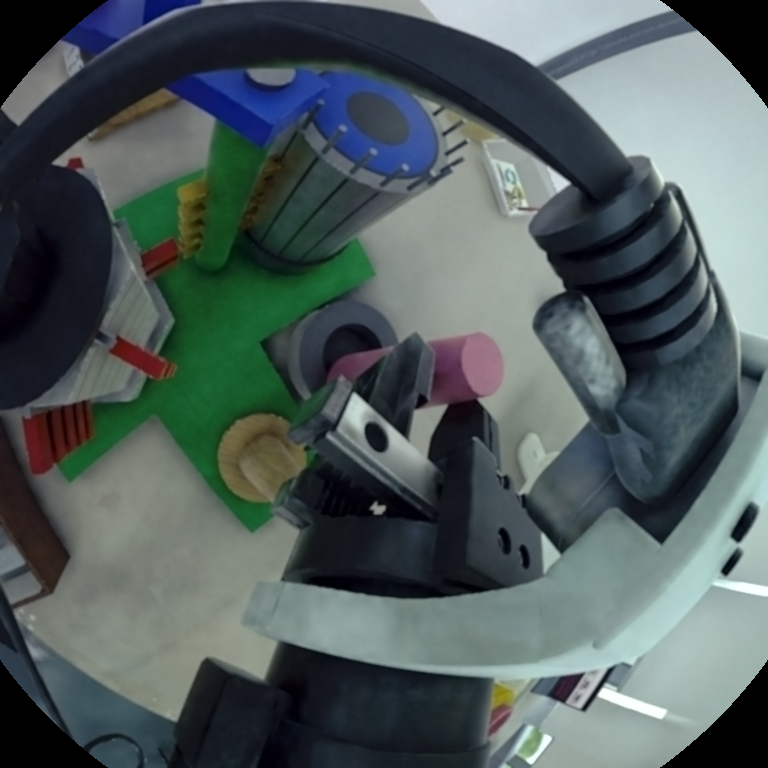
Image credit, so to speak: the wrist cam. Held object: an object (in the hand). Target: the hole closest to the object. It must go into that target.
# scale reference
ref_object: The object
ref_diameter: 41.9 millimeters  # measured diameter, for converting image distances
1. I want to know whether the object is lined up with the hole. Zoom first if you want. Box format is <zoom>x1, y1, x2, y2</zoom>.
<zoom>290, 300, 530, 540</zoom>
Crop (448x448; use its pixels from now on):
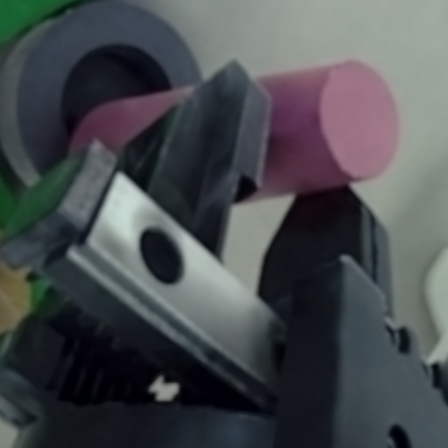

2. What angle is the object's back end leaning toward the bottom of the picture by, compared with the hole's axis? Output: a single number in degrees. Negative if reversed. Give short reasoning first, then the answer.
Leading end at (125, 163)
50 mm back along its center line: (209, 147)
If it were straight, that would be at (214, 171)
The difference has a component of 23.8 px toward the top of the picture
At about 3.74 px/mm, that's 23.8 / 3.74 = 6.4 mm
Its back end leans asin(6.4 / 50) = 7° that way, so its leading end points toward the bottom of the picture
So: -7

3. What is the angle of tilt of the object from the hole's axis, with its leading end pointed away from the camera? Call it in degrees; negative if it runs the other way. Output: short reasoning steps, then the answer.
If it were straight, the object would be seen about 28° from end-on
It's seen about 27° from end-on
Its back end leans 28 - 27 = 1° nearer to the camera, so its leading end points further from the camera
So: 1
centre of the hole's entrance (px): (120, 107)
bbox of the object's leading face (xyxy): [67, 101, 178, 225]
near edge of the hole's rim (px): (60, 105)
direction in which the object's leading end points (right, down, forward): [-0.52, 0.09, 0.85]
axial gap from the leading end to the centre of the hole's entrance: 7.2 mm
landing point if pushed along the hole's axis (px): (115, 162)
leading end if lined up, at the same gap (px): (130, 106)
